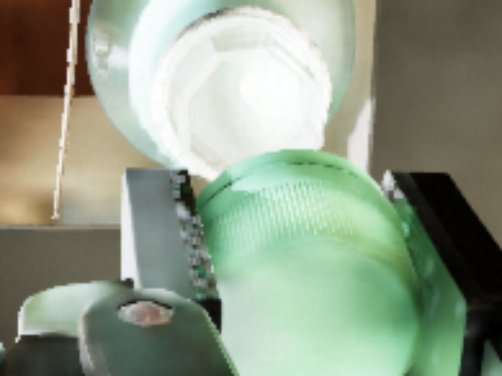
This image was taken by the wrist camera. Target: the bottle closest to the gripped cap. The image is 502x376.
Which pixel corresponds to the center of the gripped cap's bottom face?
(285, 239)

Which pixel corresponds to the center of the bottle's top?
(249, 121)

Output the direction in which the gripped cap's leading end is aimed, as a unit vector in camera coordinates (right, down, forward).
[-0.05, -0.59, 0.80]

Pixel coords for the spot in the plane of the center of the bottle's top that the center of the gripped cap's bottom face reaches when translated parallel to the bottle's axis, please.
(263, 174)

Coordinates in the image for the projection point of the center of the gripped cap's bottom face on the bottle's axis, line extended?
(270, 177)

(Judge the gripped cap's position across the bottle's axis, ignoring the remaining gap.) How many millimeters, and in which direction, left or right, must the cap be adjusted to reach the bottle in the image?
2 mm, left

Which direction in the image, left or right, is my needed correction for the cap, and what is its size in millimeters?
Left, 2 mm

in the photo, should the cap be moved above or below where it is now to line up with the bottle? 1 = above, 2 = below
1

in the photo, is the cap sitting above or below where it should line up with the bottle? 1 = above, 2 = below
2

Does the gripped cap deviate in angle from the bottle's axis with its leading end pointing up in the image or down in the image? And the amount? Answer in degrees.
Up, 17 degrees

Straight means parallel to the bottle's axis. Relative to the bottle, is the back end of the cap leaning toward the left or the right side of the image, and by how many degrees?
Toward the right side, 3 degrees

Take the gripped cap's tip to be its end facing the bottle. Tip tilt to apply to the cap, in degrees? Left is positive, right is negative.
-3°
